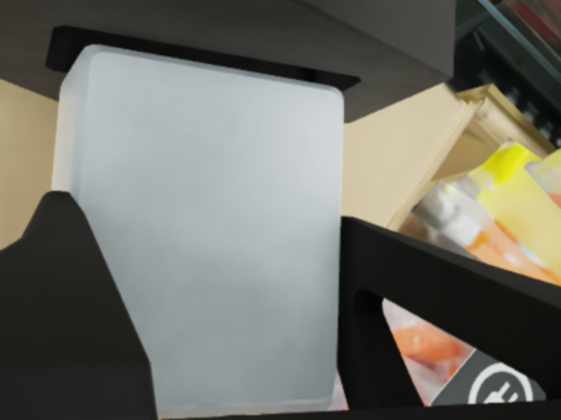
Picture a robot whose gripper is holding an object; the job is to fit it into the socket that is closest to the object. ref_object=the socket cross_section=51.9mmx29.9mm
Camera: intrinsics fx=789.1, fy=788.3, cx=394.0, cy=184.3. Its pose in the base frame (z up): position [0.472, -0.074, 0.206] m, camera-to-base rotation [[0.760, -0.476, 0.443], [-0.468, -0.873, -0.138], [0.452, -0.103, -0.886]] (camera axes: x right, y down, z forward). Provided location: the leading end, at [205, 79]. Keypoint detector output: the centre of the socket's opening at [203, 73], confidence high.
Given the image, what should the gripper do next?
Swing the object's rear end 2.2° away from the camera, pivoting on its leading end. Roll it 4.0° counterclockwise, as seen from its rear end. Then guide it straight in.
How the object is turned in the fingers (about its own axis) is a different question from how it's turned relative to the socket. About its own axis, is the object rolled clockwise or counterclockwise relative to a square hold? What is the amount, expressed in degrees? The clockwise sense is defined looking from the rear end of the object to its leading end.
clockwise, 0.1°
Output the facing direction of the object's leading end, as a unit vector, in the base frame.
[0.56, 0.83, -0.04]
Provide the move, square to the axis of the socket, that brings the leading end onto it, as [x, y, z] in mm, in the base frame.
[-0.4, 0.2, -0.5]
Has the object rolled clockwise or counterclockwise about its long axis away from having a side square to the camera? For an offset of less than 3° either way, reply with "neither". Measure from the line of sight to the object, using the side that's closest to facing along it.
clockwise
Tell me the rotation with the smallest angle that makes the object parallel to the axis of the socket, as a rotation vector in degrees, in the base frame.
[2, -1, -1]
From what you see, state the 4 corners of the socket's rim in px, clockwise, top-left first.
[54, 23], [367, 78], [308, 109], [43, 69]
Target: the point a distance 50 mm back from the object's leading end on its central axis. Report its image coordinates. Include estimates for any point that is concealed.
[189, 361]
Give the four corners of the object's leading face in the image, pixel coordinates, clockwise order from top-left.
[86, 36], [345, 83], [295, 110], [63, 74]
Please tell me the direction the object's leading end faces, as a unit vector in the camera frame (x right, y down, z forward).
[0.01, -0.99, 0.17]
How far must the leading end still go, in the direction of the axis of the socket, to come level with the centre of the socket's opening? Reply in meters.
0.0011 m
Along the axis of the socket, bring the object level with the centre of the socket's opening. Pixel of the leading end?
[206, 73]
